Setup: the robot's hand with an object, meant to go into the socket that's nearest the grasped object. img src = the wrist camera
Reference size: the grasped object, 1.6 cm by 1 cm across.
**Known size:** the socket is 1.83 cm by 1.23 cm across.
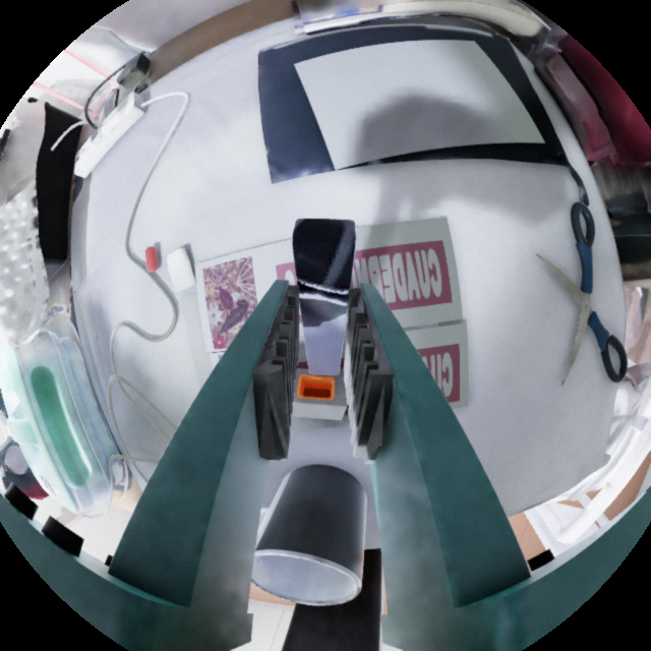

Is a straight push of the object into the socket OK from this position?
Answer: Not yet. Shift the object 4.7 mm left and 6.2 mm toward the camera. Then slide it straight in.
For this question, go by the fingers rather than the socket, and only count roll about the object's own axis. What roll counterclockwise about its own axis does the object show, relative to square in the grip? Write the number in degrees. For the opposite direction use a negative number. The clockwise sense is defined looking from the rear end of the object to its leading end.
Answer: -2
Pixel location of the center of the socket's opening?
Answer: [316, 387]
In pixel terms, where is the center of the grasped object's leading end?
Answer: [324, 367]
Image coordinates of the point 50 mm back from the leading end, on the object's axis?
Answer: [324, 317]
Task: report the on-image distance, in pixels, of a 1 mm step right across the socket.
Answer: 1.7
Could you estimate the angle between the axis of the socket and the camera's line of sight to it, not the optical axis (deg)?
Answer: 18°
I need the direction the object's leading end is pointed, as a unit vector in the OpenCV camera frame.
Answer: [0.00, 0.51, 0.86]
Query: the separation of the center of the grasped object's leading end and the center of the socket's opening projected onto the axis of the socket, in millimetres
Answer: 16.1 mm
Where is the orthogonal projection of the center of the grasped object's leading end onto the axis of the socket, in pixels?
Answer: [315, 378]
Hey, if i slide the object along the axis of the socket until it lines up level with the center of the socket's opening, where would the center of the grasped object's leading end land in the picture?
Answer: [324, 377]
